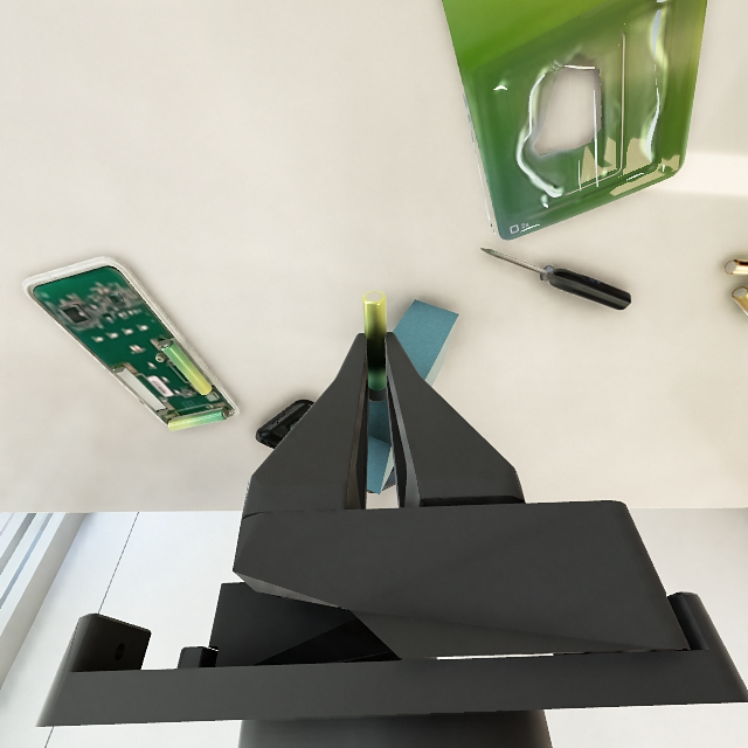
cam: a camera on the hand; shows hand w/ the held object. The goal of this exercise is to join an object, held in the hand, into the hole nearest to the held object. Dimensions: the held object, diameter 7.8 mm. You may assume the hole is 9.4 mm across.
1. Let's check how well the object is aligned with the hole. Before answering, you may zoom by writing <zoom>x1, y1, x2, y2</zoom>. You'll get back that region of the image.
<zoom>310, 290, 440, 420</zoom>
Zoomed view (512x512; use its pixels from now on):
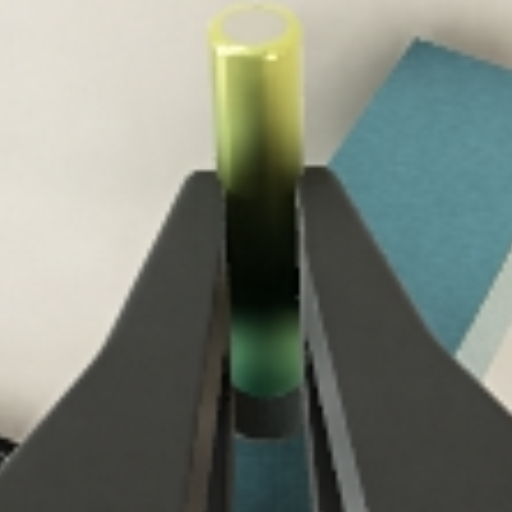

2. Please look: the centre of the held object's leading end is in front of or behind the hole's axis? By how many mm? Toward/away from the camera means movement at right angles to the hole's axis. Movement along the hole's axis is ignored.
In front, 2 mm

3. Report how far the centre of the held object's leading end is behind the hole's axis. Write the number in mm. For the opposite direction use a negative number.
-2

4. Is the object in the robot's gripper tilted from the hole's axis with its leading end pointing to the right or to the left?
Right

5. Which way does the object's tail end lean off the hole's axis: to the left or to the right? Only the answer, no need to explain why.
Left

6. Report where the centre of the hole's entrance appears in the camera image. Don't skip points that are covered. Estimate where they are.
(261, 405)

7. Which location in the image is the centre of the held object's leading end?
(267, 377)

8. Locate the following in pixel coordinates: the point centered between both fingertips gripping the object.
(261, 216)

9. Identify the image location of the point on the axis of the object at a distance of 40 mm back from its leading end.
(254, 40)

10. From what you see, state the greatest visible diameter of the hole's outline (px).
90 px

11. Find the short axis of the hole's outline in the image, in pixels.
66 px

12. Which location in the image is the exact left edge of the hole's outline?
(216, 398)

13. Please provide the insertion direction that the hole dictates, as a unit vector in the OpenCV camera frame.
[-0.11, 0.70, 0.70]

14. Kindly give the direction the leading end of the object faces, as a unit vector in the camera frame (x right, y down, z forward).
[0.03, 0.72, 0.70]

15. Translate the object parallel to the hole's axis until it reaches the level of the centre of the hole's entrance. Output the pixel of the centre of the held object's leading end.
(260, 421)
